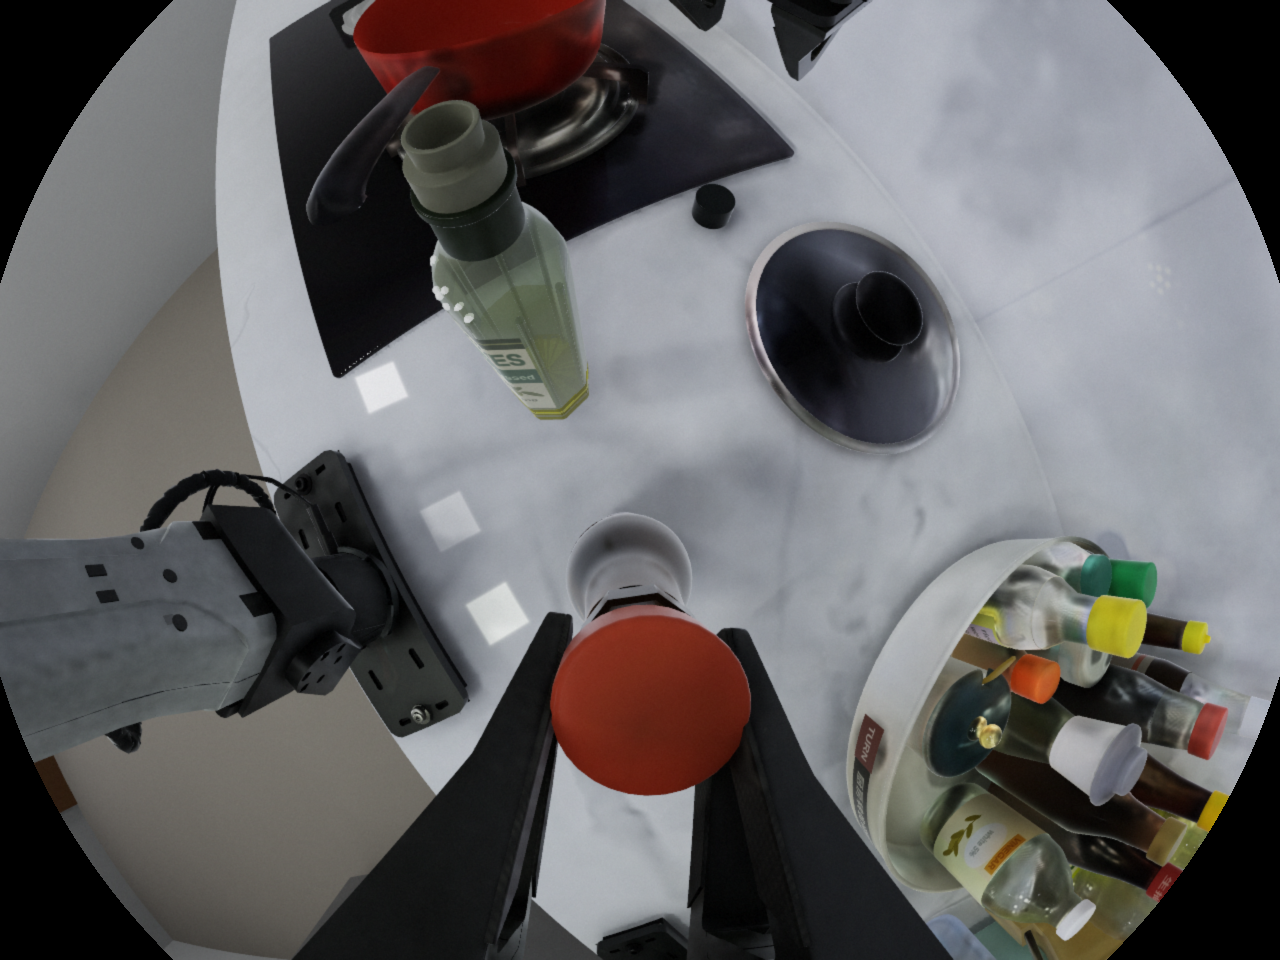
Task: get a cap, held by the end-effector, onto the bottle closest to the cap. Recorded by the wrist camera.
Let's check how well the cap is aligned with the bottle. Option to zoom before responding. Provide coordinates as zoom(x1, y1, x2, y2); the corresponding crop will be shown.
zoom(470, 550, 730, 810)
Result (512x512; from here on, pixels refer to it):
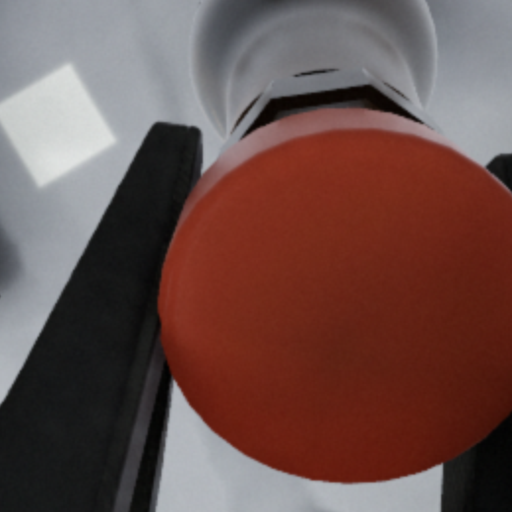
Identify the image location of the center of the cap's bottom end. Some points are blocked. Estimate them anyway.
(344, 268)
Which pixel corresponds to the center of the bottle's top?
(337, 203)
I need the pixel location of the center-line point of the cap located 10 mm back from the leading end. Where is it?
(357, 307)
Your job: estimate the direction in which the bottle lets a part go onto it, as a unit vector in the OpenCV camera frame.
[-0.05, 0.06, 1.00]
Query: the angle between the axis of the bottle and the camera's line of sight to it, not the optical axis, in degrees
18
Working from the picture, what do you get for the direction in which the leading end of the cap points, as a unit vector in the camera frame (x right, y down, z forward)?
[-0.09, 0.12, 0.99]
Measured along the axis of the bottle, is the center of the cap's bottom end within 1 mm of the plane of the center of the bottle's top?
no
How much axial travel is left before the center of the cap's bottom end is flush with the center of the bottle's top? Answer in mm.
11.0 mm
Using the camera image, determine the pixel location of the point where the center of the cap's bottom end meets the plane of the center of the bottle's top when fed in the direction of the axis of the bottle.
(337, 228)
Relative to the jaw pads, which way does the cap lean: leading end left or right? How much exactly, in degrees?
1° left
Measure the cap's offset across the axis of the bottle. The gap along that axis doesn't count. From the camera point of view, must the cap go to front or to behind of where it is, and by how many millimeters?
To front, 2.7 mm
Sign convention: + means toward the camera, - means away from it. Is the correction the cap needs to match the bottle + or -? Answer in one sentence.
The correction is +.
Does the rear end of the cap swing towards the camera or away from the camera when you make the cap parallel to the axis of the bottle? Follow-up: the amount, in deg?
3° away
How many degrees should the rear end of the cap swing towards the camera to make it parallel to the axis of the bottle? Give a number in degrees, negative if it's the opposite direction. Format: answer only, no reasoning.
-3
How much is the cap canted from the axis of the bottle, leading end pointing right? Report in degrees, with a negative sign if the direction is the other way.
-3
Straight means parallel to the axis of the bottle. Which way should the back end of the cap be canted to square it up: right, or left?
It should be canted left.
